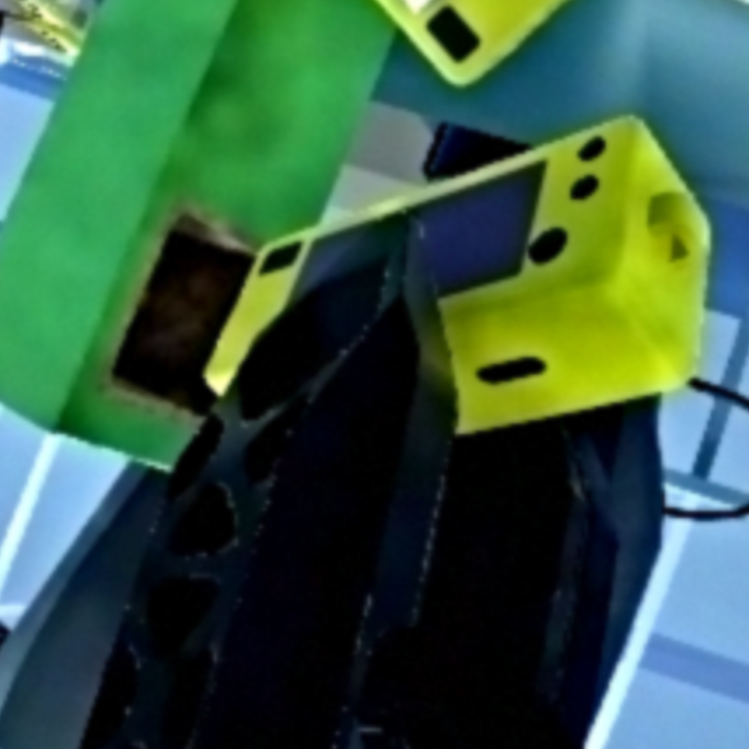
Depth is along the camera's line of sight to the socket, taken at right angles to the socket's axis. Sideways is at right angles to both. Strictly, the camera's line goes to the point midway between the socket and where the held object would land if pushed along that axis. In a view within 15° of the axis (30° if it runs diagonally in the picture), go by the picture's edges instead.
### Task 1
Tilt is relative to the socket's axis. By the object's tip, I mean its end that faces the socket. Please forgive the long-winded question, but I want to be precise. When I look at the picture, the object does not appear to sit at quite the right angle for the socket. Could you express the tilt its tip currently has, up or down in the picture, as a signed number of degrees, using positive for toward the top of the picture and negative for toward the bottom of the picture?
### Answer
-25°
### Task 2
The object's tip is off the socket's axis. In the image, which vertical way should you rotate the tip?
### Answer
Up
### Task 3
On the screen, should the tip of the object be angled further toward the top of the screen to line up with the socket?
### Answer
Yes
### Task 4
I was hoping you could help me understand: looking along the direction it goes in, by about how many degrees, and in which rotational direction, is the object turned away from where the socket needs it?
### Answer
22° clockwise
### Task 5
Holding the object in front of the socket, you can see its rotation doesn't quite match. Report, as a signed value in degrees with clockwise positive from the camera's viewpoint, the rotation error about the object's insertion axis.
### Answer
+22 degrees
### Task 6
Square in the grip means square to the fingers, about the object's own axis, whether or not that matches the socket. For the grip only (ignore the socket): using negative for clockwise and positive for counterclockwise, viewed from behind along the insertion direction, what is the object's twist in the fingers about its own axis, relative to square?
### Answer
-5°
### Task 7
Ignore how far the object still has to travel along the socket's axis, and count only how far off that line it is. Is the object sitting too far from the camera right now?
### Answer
No
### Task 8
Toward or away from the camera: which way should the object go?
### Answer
Away from the camera
